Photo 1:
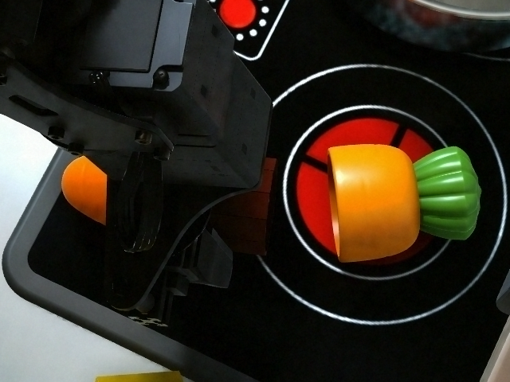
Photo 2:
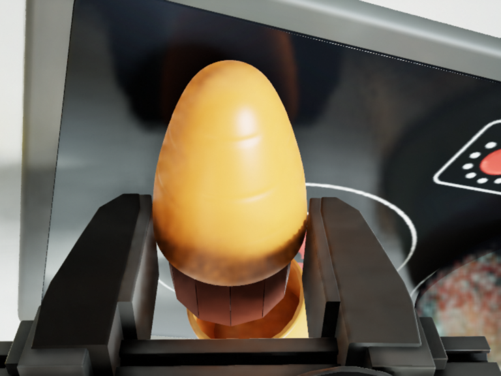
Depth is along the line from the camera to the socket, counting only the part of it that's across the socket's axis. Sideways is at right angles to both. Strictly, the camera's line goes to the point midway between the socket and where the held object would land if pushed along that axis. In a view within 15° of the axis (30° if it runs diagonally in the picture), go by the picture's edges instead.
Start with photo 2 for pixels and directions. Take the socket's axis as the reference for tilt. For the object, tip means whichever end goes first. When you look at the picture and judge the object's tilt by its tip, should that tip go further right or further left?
The tip should go further right.

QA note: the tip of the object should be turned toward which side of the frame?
Right

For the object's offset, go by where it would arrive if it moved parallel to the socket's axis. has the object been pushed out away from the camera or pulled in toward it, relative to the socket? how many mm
pulled in toward the camera, 3.8 mm

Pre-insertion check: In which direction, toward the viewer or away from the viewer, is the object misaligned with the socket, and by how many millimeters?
Toward the viewer, 3.8 mm
